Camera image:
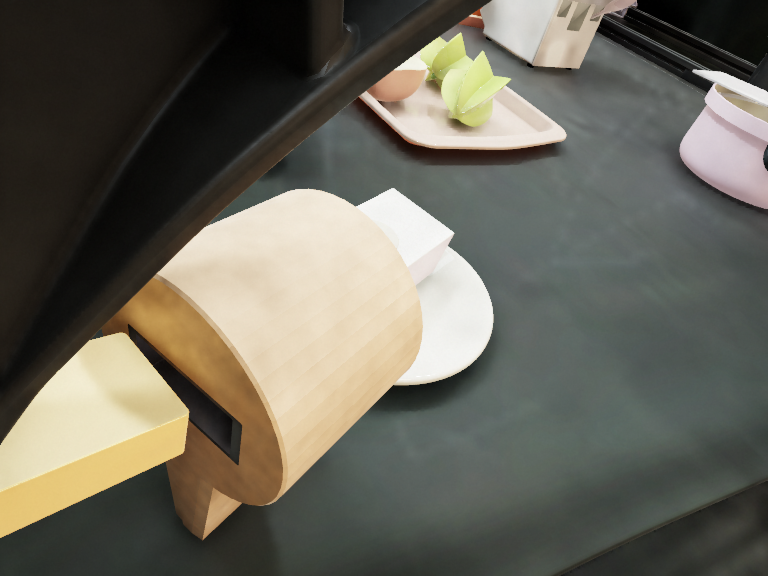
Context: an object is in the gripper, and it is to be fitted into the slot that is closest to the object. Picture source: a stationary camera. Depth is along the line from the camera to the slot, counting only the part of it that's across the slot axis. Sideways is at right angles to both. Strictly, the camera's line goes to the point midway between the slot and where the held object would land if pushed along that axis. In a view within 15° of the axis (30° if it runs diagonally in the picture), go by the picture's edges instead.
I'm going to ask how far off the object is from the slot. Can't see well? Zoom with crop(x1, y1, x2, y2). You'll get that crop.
crop(0, 176, 400, 576)
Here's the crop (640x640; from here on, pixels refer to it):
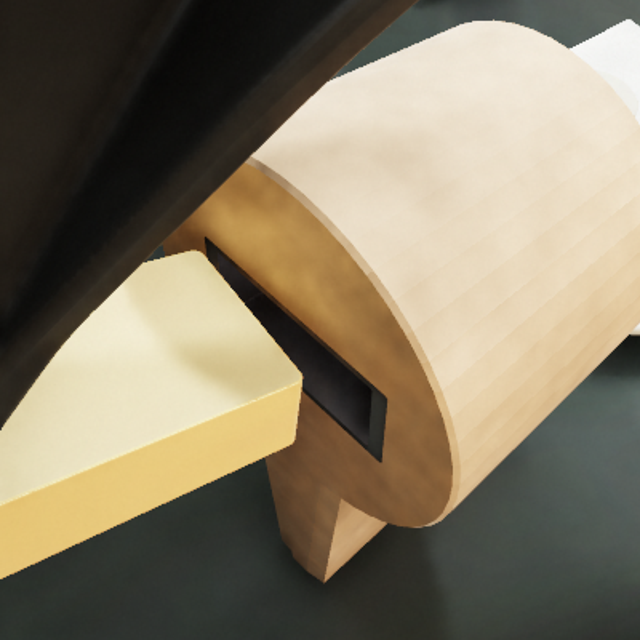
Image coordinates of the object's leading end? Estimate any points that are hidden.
(247, 341)
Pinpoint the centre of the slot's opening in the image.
(292, 349)
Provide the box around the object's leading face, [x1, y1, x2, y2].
[196, 247, 307, 442]
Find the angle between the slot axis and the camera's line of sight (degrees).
70 degrees
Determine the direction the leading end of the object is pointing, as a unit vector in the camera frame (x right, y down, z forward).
[0.66, -0.20, 0.73]
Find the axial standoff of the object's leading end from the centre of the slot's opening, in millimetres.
4.4 mm
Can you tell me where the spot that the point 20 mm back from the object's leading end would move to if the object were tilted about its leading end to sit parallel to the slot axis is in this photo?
(63, 458)
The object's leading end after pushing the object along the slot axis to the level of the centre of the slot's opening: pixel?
(280, 319)
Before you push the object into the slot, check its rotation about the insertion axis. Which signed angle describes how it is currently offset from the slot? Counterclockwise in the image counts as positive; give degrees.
+5°
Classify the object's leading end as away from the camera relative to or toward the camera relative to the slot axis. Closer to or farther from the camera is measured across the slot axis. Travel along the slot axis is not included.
Toward
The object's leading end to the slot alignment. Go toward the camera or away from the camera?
Away
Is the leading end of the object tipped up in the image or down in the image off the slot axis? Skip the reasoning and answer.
Down
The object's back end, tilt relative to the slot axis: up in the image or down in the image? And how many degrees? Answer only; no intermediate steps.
Up, 14 degrees
